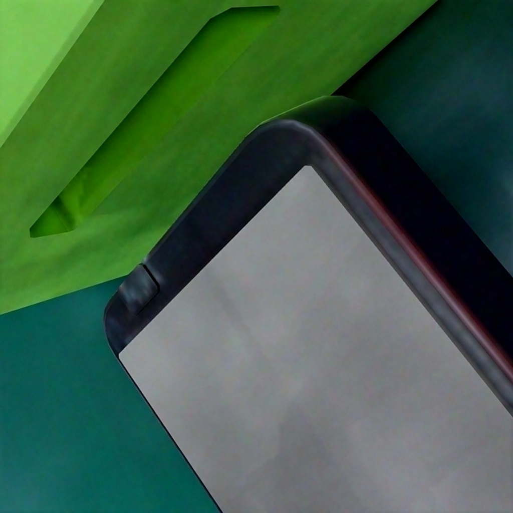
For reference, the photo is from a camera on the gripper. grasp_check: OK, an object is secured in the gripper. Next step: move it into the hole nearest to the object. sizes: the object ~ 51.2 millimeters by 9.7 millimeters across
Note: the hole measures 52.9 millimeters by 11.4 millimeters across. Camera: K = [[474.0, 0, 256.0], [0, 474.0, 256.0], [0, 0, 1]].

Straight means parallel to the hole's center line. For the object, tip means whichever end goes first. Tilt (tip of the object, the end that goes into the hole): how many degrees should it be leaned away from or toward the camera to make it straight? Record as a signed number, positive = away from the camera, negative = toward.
-2°

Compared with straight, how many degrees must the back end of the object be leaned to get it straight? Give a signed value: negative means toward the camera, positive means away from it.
+2°

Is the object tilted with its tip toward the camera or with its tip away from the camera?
It's tilted 2° with its tip away from the camera.

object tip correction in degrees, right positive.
3

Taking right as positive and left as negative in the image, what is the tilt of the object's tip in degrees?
-3°

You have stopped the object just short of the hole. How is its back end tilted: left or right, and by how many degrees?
Right, 3°

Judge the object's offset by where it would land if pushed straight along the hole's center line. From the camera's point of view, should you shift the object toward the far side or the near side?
The far side

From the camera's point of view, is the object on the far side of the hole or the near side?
The near side
